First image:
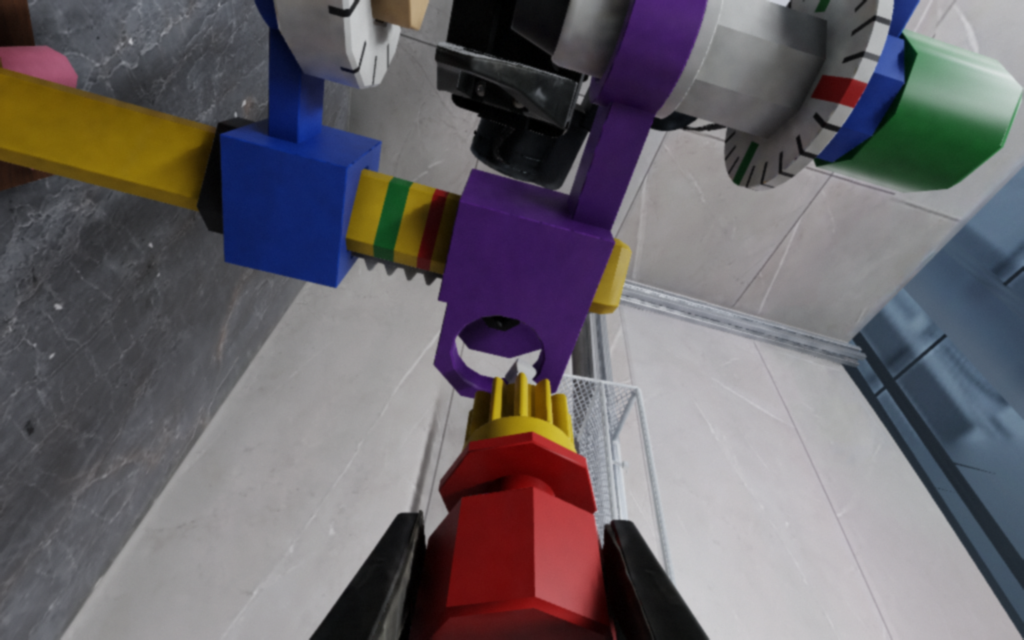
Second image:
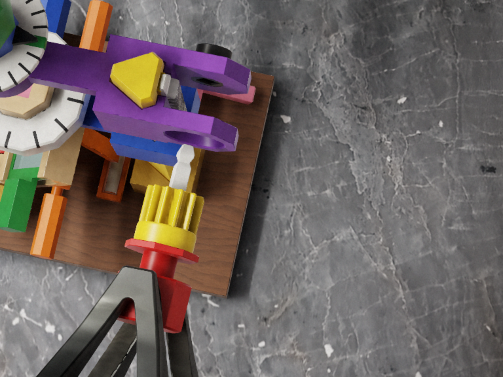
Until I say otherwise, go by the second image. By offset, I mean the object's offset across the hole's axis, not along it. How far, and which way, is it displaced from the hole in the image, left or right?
2.3 mm left

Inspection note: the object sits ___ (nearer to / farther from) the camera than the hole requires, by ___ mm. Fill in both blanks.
Nearer to, 6.9 mm

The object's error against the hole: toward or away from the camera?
Toward
